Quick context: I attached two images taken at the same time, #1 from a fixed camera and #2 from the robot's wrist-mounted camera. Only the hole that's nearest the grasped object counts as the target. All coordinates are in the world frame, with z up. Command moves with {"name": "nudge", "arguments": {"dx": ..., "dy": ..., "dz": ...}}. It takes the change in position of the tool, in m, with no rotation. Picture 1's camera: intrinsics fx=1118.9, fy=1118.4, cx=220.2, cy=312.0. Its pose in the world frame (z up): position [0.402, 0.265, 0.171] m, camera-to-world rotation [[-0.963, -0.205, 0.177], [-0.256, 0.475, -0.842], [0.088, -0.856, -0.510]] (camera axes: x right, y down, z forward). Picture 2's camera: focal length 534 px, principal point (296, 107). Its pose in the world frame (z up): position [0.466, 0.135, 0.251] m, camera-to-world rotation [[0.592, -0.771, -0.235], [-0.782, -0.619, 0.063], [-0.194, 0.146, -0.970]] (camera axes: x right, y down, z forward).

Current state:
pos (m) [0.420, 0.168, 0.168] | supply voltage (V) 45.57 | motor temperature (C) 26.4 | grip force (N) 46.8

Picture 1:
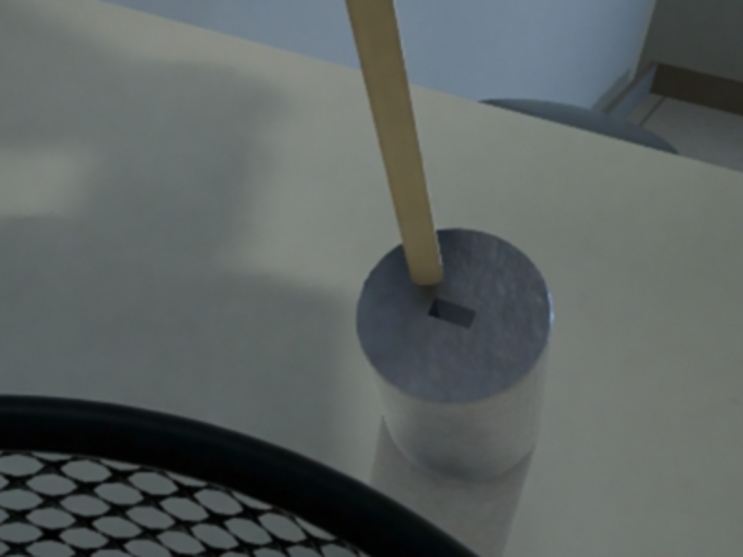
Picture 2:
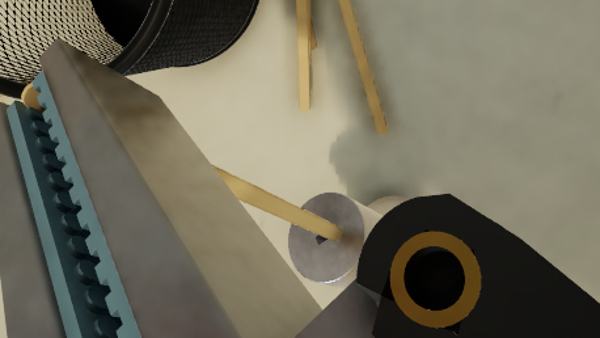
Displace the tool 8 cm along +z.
{"name": "nudge", "arguments": {"dx": 0.000, "dy": 0.000, "dz": 0.080}}
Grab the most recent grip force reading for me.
46.8 N
